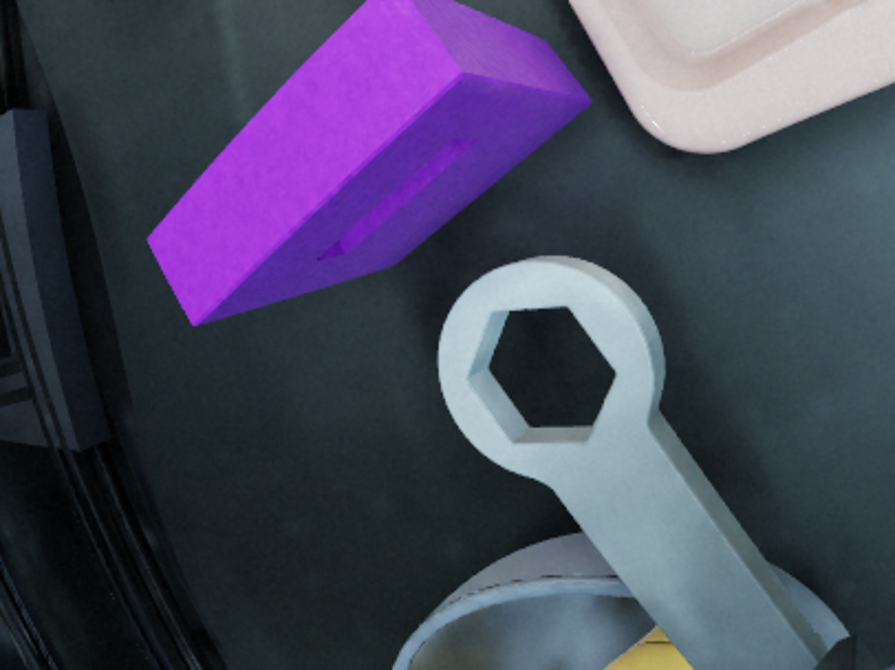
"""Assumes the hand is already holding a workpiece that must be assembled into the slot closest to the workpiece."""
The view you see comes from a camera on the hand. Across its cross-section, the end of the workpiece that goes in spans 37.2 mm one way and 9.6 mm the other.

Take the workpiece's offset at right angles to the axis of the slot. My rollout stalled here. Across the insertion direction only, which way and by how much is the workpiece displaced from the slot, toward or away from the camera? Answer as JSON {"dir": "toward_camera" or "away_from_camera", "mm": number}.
{"dir": "toward_camera", "mm": 13.0}
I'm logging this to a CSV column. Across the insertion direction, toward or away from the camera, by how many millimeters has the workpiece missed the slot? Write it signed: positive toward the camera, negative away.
13.0
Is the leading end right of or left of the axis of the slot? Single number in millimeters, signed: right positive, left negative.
+6.0
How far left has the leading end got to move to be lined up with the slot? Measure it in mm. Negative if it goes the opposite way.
+6.0
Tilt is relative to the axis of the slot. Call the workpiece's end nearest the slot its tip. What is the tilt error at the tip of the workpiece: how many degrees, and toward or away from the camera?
4° away from the camera
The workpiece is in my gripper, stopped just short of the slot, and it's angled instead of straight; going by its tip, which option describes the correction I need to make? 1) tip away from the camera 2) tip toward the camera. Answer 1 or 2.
2
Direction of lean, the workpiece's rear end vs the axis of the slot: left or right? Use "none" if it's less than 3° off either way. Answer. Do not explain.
none
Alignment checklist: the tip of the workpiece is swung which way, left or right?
right
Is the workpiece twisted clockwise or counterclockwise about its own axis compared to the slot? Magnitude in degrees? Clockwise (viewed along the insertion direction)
counterclockwise, 1°
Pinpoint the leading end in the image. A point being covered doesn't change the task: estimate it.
(486, 277)
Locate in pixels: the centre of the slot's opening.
(394, 201)
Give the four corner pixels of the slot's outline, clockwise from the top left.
(314, 261), (452, 139), (479, 139), (347, 253)
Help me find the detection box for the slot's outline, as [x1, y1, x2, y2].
[314, 139, 479, 261]
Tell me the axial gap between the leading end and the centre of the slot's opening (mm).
23.7 mm
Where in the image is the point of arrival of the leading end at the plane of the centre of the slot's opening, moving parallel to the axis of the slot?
(410, 169)
